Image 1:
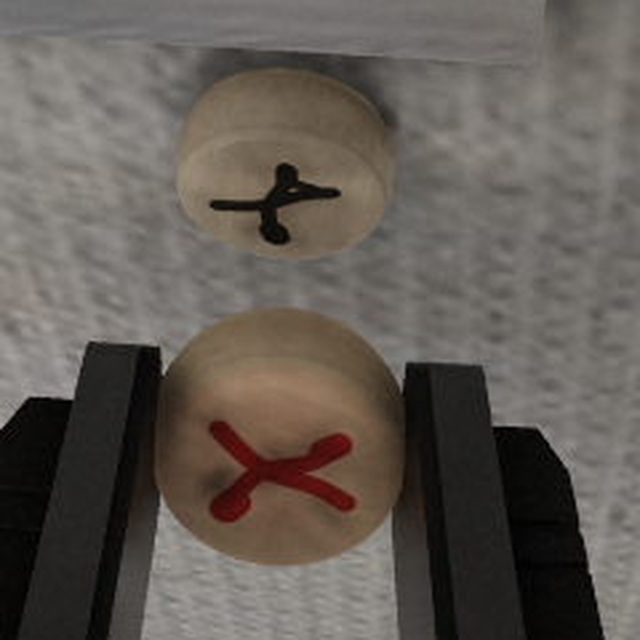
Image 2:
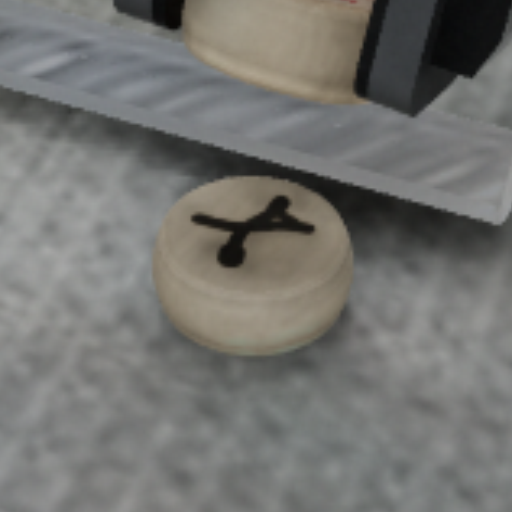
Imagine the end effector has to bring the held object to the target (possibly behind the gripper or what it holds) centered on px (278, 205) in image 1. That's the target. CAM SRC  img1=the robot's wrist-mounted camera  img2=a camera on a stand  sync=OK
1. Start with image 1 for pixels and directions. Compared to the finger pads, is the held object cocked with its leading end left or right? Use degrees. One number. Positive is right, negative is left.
0
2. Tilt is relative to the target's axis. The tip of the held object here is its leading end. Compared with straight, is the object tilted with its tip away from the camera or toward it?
It's tilted with its tip away from the camera.
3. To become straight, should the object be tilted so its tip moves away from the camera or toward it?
It should be tilted so its tip moves toward the camera.
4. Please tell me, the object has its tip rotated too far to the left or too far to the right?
Too far to the left.
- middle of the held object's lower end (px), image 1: (280, 402)
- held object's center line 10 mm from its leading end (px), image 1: (277, 465)
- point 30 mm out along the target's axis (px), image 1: (246, 450)
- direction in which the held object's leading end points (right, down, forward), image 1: [0.07, -0.36, 0.93]
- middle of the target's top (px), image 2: (253, 229)
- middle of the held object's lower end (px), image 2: (278, 74)
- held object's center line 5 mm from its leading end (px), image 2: (290, 33)
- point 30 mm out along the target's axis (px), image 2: (259, 26)
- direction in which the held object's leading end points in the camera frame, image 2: [-0.27, 0.94, 0.22]
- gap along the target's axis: 24 mm
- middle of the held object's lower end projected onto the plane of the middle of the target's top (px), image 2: (273, 237)
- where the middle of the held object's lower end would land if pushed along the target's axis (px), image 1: (302, 208)
